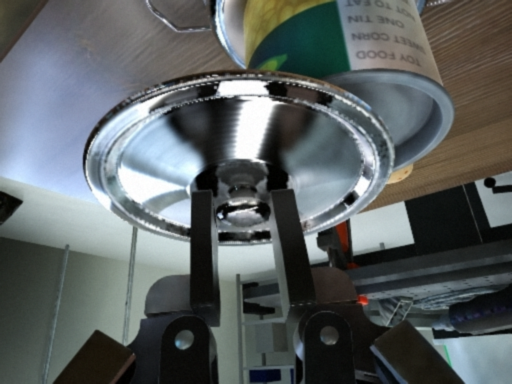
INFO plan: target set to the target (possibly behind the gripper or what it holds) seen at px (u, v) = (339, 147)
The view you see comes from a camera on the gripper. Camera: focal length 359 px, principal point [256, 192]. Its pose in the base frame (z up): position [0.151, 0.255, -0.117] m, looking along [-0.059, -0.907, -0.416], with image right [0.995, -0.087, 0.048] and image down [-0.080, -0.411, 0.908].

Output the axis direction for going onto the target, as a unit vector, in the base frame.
[0.00, 0.00, -1.00]
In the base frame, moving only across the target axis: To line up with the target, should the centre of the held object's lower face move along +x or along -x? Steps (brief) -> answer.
Move right ≈ 33.8 mm, along [1.00, 0.05, 0.00]
Move farther from the camera ≈ -1.5 mm, along [0.05, -1.00, 0.00]
x: 33.8 × 1.0 + -1.5 × 0.05 = 33.7 mm
So: +x
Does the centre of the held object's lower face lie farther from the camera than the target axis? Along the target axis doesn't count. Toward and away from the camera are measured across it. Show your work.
Leading end at [242, 181], target at [339, 147]
Gap along the axis ≈ 7.9 mm
Pushed straight on, it lands at [241, 161]
Its miss has a component of 2.2 px farther from the camera
Scale that way ≈ 1.46 px/mm
Offset = 2.2 / 1.46 = 1.5 mm
So: yes
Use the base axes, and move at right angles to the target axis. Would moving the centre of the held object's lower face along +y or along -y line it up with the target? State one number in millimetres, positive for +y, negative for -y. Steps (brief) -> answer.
Move right ≈ 33.8 mm, along [1.00, 0.05, 0.00]
Move farther from the camera ≈ -1.5 mm, along [0.05, -1.00, 0.00]
y: 33.8 × 0.05 + -1.5 × -1.0 = 3.2 mm
So: 3.2
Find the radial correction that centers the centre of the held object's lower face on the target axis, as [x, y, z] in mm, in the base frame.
[33.7, 3.2, 0.0]
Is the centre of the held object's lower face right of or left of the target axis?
left
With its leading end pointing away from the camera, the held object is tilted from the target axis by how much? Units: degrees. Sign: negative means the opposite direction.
6
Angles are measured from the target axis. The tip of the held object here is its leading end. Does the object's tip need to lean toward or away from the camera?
It needs to lean toward the camera.
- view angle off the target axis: 60°
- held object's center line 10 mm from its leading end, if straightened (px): [243, 208]
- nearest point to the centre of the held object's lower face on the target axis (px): [343, 168]
